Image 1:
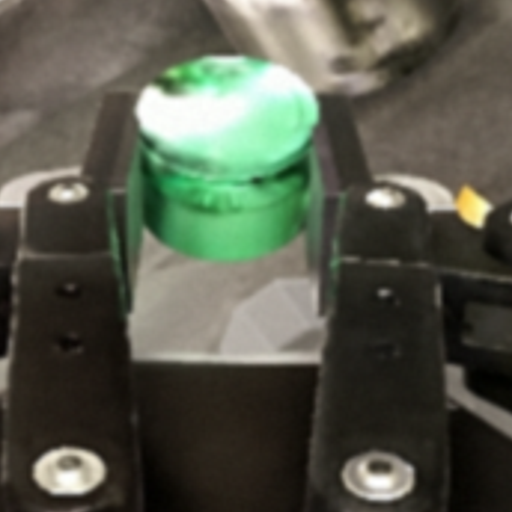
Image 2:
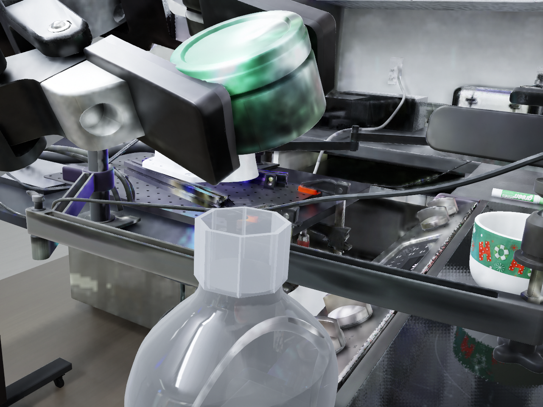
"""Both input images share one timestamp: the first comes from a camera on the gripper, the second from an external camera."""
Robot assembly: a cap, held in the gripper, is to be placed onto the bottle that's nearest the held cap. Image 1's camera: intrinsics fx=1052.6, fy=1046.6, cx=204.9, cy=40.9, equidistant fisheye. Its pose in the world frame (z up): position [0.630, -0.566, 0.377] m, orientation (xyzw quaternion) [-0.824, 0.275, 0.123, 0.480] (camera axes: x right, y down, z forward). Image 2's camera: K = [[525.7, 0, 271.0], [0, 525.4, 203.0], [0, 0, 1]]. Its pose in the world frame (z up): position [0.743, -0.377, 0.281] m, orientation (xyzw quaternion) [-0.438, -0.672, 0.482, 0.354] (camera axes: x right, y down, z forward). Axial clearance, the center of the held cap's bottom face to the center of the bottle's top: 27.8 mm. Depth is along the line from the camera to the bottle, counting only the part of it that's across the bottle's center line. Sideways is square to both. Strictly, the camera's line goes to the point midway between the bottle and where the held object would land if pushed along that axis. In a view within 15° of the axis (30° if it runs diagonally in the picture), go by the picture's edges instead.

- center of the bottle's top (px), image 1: (279, 329)
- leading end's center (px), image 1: (225, 198)
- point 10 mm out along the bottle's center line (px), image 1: (256, 298)
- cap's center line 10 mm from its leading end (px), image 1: (225, 155)
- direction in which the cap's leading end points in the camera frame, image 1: [0.01, 0.82, 0.57]
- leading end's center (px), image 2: (261, 118)
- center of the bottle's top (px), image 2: (243, 220)
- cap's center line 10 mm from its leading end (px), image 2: (249, 79)
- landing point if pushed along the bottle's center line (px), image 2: (256, 231)
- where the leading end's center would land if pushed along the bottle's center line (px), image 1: (292, 291)

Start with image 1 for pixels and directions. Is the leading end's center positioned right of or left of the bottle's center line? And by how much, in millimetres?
6.2 mm right

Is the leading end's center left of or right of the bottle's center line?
right

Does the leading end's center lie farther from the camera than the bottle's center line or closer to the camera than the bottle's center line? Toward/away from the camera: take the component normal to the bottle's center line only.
farther

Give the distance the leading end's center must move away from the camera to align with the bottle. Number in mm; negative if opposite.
-6.1

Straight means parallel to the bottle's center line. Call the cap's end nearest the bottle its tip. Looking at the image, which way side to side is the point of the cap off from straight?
Left

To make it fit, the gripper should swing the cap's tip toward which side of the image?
Right

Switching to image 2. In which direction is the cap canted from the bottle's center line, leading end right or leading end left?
right

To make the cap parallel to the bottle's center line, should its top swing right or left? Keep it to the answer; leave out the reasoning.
right
